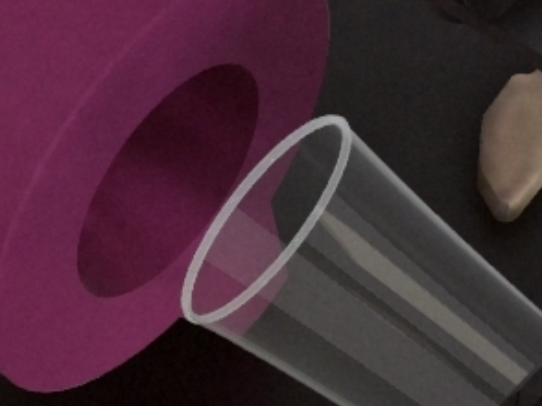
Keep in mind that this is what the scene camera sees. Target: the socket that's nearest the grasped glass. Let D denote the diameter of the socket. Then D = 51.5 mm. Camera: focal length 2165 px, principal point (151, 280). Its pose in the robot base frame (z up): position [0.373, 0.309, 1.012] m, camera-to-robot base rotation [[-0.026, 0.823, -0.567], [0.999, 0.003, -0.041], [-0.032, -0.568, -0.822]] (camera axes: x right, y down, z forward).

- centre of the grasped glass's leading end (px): (264, 218)
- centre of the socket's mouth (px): (170, 182)
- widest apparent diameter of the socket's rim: 273 px
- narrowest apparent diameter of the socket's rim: 114 px
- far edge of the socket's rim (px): (215, 213)
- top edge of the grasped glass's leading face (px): (342, 117)
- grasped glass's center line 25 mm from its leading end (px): (366, 297)
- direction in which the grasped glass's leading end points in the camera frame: [-0.74, -0.59, 0.33]
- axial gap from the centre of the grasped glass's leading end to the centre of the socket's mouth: 17 mm
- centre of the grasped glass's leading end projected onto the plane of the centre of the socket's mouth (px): (198, 172)
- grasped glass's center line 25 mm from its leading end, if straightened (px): (368, 290)
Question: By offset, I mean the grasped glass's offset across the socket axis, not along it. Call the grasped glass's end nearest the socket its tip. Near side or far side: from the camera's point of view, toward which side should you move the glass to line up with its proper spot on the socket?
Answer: Near side
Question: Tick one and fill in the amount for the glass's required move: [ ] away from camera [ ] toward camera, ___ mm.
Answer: Toward camera, 8 mm
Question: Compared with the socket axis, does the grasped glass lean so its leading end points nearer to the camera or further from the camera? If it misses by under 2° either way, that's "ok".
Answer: nearer
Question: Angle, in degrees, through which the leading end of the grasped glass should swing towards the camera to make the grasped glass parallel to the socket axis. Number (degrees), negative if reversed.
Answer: -4
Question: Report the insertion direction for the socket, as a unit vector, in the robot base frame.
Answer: [-0.65, -0.76, 0.00]
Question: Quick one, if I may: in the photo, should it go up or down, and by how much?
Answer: Down, 5 mm
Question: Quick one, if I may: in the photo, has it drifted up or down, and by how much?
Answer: Up, 5 mm
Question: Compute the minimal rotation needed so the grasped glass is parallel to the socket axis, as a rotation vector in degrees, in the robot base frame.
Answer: [4, -3, 0]
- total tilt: 5°
